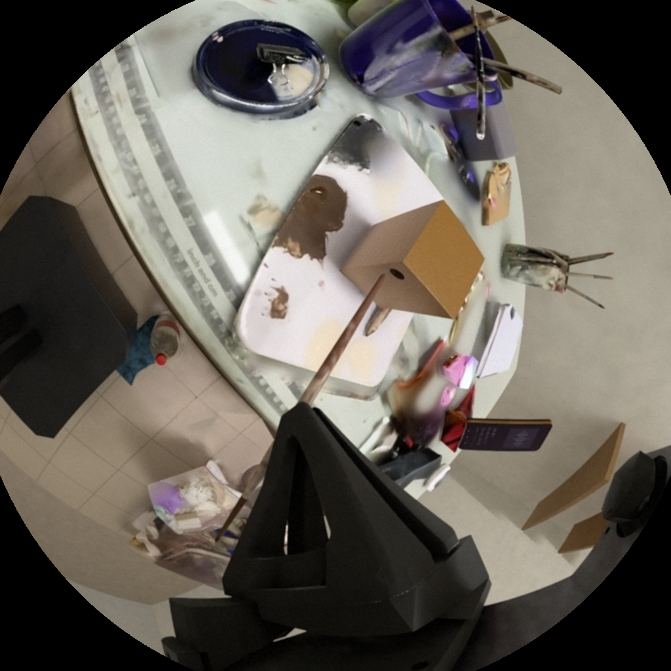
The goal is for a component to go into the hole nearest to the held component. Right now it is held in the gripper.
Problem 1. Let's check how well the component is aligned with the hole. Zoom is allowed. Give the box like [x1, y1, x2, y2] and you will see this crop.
[340, 230, 440, 330]
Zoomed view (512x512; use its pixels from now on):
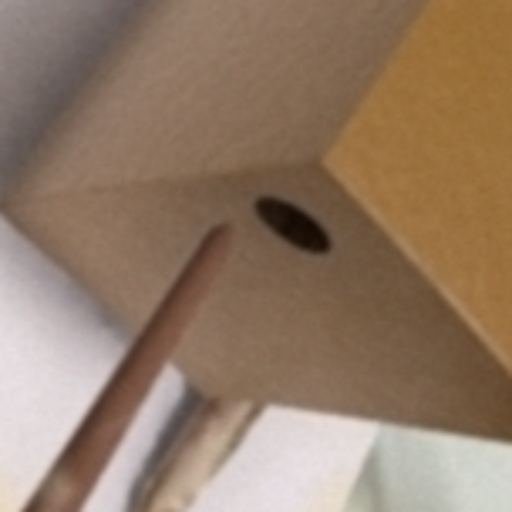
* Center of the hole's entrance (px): (292, 225)
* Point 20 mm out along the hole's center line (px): (180, 394)
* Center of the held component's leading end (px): (227, 226)
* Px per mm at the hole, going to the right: 10.7
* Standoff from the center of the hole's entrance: 3.7 mm
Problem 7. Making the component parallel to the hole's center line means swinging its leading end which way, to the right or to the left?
Right
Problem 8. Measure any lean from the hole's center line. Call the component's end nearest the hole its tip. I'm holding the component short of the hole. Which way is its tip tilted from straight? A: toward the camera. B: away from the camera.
B
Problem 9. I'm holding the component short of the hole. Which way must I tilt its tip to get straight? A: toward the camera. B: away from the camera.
A
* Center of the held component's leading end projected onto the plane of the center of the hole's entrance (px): (247, 196)
